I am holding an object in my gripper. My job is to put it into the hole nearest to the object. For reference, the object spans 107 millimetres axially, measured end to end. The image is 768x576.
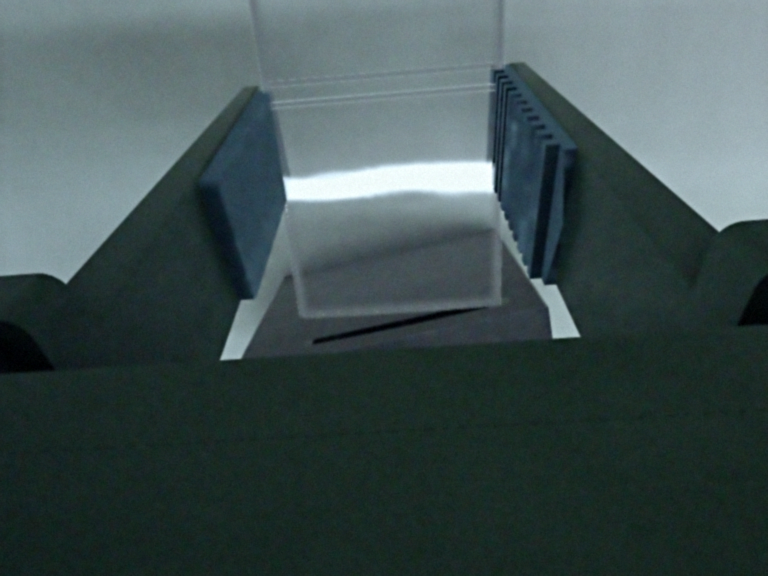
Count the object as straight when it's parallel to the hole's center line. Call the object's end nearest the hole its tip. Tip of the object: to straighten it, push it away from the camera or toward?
Toward
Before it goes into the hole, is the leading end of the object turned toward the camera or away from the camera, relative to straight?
away
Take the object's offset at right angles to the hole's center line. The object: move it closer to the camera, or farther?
Farther
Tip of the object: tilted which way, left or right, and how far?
9° to the left
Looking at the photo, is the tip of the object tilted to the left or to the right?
To the left.
